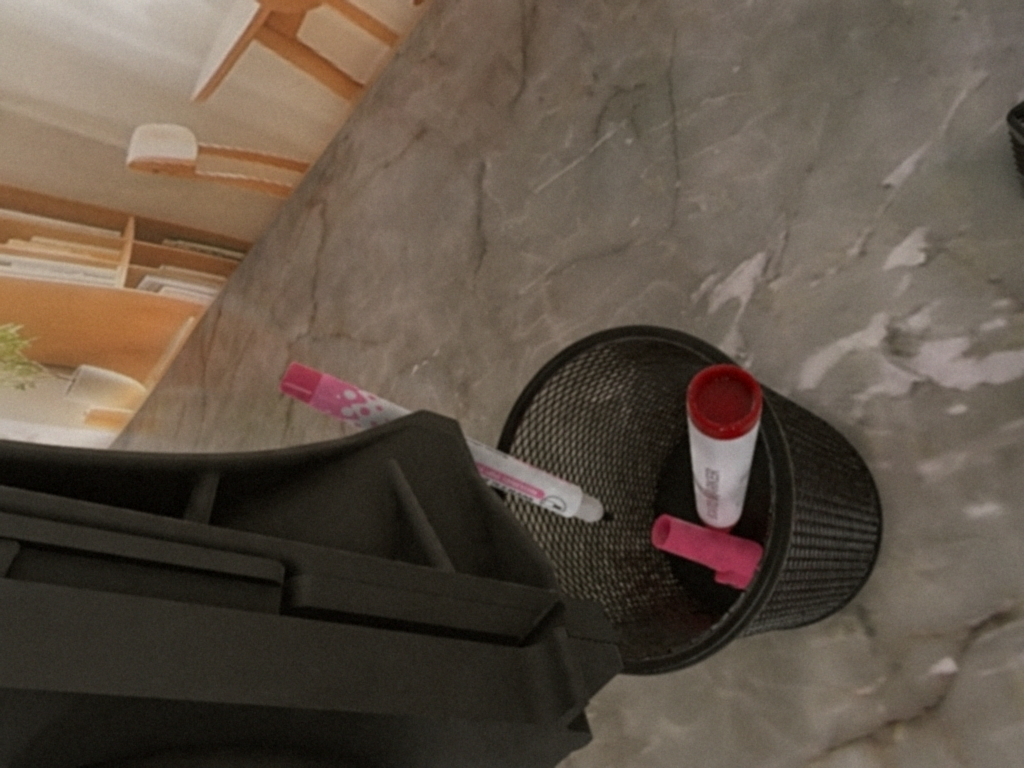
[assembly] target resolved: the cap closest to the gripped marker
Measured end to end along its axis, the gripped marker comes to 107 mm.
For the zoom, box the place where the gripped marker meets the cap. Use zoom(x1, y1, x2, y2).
zoom(520, 470, 700, 650)
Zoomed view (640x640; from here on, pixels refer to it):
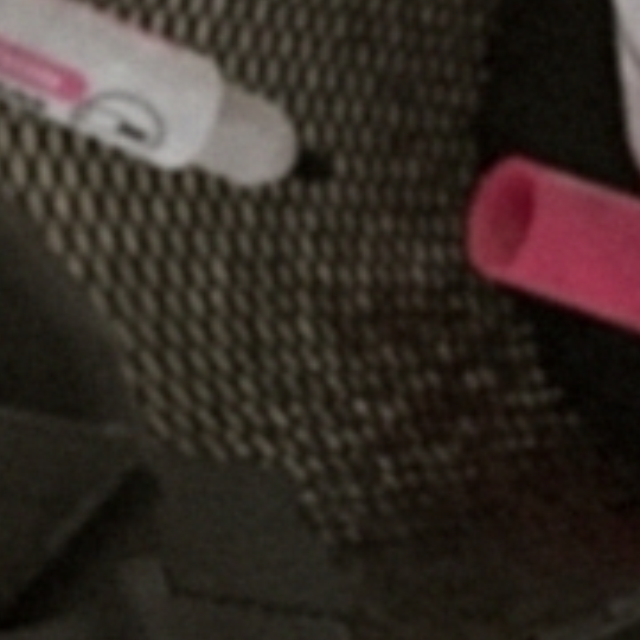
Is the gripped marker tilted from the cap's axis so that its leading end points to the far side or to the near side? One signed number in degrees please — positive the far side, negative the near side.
1
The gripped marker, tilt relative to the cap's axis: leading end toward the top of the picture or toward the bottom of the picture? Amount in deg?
Down, 4°
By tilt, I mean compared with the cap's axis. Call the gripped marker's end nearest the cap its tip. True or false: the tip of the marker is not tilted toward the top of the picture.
True
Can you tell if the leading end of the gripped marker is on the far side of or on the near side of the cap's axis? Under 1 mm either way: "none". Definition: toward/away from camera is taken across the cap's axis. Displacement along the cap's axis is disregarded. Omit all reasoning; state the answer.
none
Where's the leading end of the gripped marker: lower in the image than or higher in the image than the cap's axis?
Lower
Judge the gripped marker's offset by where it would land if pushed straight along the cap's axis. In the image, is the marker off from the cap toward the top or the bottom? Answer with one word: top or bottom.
bottom
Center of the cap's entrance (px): [502, 216]
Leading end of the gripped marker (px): [333, 177]
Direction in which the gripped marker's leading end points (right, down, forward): [0.86, 0.42, 0.28]
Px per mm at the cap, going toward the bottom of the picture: 11.2
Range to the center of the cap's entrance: 20.9 cm
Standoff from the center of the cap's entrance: 0.0174 m
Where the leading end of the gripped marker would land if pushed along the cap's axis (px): [497, 234]
